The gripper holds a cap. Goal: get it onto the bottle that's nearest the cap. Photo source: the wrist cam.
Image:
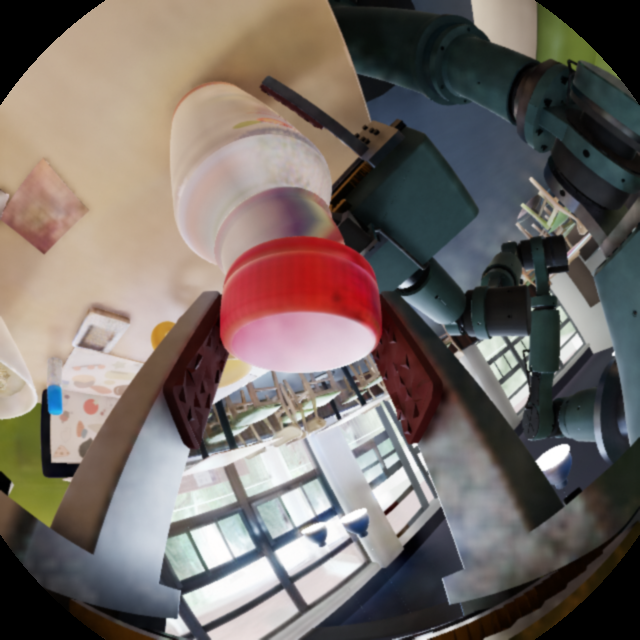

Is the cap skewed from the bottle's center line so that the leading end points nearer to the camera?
No
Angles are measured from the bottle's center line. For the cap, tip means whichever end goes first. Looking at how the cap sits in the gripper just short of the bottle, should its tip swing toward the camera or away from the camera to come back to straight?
Its tip should swing 7° toward the camera.
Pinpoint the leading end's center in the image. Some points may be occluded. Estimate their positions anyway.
[300, 291]
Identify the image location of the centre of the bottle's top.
[290, 269]
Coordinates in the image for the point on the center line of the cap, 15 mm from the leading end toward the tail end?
[301, 341]
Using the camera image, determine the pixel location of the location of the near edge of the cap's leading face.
[276, 237]
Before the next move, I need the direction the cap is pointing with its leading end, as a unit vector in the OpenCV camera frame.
[-0.05, -0.87, 0.50]
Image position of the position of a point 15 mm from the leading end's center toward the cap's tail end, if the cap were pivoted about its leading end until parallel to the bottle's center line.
[324, 336]
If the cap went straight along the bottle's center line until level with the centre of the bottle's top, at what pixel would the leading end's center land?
[289, 269]
